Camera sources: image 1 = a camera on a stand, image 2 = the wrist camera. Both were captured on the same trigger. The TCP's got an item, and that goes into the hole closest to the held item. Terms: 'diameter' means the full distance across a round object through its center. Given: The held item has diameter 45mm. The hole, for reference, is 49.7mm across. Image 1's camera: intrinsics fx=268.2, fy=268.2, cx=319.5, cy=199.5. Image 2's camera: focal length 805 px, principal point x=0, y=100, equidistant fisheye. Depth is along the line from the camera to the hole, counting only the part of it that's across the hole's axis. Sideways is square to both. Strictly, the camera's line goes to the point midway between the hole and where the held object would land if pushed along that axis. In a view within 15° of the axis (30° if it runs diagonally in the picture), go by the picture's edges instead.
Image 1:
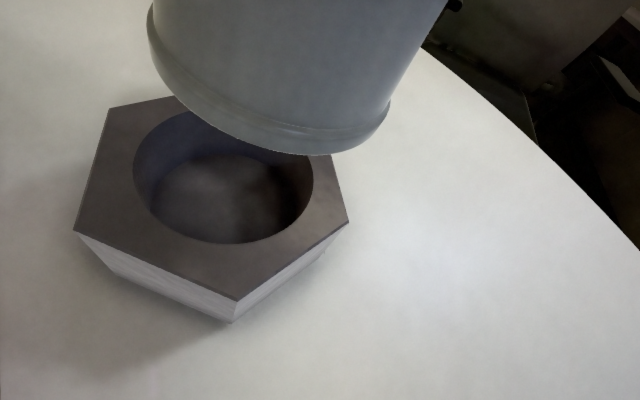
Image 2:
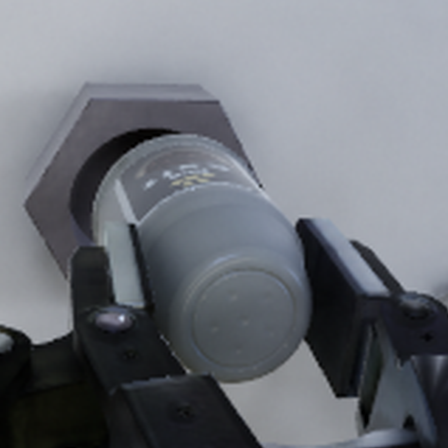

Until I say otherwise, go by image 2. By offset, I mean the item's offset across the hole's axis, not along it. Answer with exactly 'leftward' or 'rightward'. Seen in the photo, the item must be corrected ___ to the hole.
leftward
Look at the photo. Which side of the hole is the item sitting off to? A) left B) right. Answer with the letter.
B
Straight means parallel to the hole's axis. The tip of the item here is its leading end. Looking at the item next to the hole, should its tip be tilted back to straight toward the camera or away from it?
Its tip should be tilted back toward the camera.
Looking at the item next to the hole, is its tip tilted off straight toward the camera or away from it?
Its tip is tilted off away from the camera.
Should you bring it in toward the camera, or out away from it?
Out away from it
